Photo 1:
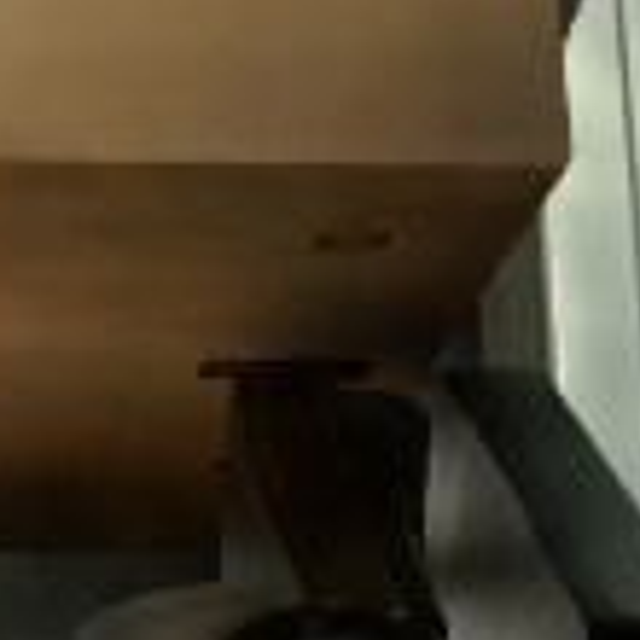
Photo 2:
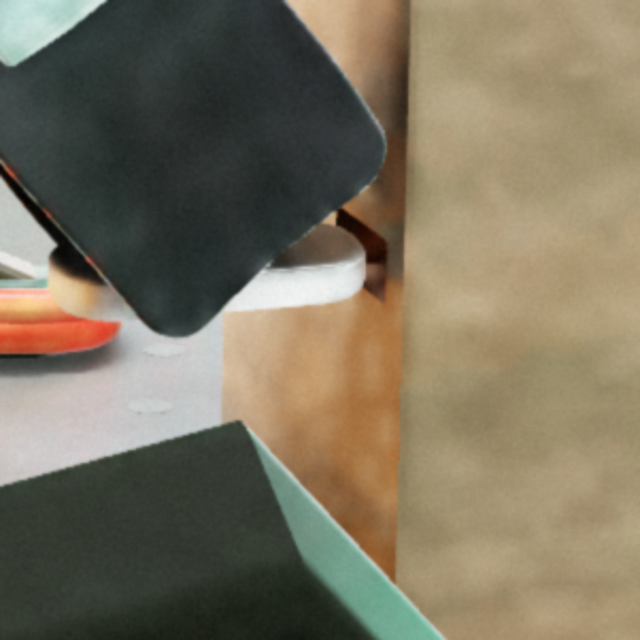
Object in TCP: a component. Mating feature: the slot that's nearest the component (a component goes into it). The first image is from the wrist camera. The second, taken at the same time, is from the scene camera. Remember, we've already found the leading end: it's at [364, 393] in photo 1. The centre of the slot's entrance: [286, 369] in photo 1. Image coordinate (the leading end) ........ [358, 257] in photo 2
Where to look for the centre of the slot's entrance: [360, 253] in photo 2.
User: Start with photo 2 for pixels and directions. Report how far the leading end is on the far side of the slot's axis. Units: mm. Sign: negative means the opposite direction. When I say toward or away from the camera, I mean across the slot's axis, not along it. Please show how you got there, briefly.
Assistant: Photo 2: leading end at [358, 257], slot at [360, 253]
Photo 1: leading end at [364, 393], slot at [286, 369]
Let g be the gap along the axis, d the offset away from photo 2's camera, and s the offset downward in photo 2
s ≈ 0.3 mm
In photo 2 it looks 0.2 mm out along the axis: 0.95 g + 0.33 d = 0.2
In photo 1 it looks 5.2 mm across the axis (right is positive): -0.99 d + 0.12 s = 5.2
Solving: g = 2.0 mm, d = -5.2 mm
=> -5.2
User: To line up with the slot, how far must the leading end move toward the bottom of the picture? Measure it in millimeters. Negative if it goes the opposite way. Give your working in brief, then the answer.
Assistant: Leading end at [358, 257], slot at [360, 253]
Gap along the axis ≈ 2.0 mm
Pushed straight in, it lands at [382, 255]
Its miss has a component of 3.5 px toward the bottom of the picture
Scale that way ≈ 12.94 px/mm
Offset = 3.5 / 12.94 = 0.3 mm
=> -0.3
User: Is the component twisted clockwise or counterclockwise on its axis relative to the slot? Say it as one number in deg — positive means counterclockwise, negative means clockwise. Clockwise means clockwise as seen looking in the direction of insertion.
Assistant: -7
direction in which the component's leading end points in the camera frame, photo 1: [0.01, -0.93, 0.36]
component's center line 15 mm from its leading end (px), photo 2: [168, 273]
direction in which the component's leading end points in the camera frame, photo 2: [0.94, -0.08, 0.34]
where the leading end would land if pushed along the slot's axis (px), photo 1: [362, 365]
